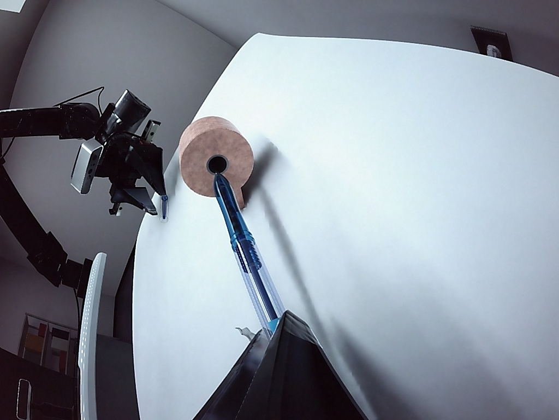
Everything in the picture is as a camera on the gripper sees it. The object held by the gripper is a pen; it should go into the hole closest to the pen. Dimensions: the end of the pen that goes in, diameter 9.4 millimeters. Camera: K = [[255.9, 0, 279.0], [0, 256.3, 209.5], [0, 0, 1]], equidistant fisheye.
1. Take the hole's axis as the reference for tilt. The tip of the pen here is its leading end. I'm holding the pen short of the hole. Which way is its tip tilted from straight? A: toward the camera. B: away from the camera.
A

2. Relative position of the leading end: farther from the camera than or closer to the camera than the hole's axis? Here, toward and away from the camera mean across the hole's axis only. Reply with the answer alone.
farther

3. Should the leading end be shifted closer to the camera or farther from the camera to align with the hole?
closer
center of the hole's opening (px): [217, 165]
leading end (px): [216, 170]
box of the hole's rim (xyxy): [208, 156, 226, 173]
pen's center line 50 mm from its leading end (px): [239, 235]
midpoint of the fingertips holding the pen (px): [285, 332]
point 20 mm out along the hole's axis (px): [223, 180]
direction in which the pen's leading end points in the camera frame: [-0.38, -0.67, 0.63]
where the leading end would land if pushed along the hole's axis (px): [215, 169]
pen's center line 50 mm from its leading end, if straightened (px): [235, 220]
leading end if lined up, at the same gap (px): [218, 166]
